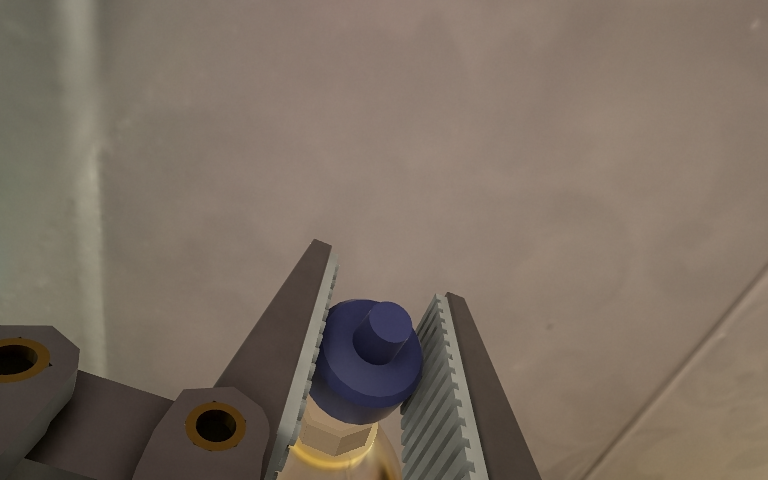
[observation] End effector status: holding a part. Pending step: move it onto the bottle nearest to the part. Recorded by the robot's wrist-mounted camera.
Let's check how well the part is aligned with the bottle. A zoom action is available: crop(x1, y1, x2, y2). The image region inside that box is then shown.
crop(230, 230, 470, 470)
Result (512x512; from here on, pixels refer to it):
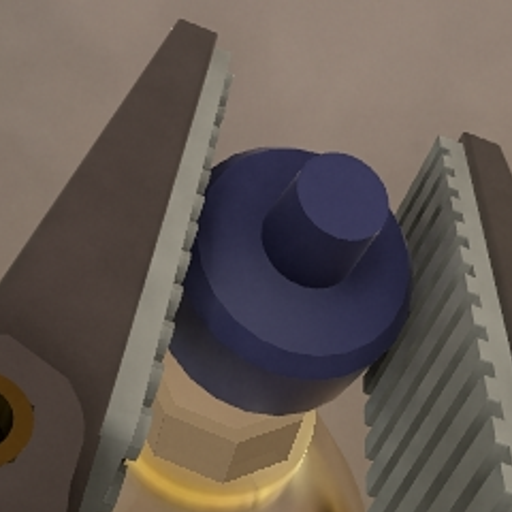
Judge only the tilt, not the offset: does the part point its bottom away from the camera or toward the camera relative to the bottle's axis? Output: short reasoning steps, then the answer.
Bottom at [268, 295]
20 mm back along its center line: [335, 205]
If it were straight, that would be at [315, 153]
The difference has a component of 35.3 px toward the camera
At about 6.71 px/mm, that's 35.3 / 6.71 = 5.3 mm
Its rear end leans asin(5.3 / 20) = 15° that way, so its bottom points away from the camera
Final answer: away
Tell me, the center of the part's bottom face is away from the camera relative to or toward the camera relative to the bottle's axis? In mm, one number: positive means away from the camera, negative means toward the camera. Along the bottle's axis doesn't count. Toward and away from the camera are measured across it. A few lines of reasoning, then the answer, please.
Bottom at [268, 295], bottle at [232, 358]
Gap along the axis ≈ 6.4 mm
Pushed straight on, it lands at [255, 335]
Its miss has a component of 29.0 px away from the camera
Scale that way ≈ 7.38 px/mm
Offset = 29.0 / 7.38 = 3.9 mm
Final answer: 3.9
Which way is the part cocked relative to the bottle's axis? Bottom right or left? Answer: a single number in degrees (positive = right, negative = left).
-9
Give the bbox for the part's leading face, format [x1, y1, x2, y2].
[152, 192, 375, 416]
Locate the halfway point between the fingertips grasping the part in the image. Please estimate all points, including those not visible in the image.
[303, 180]
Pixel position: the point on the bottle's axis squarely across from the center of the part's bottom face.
[245, 318]
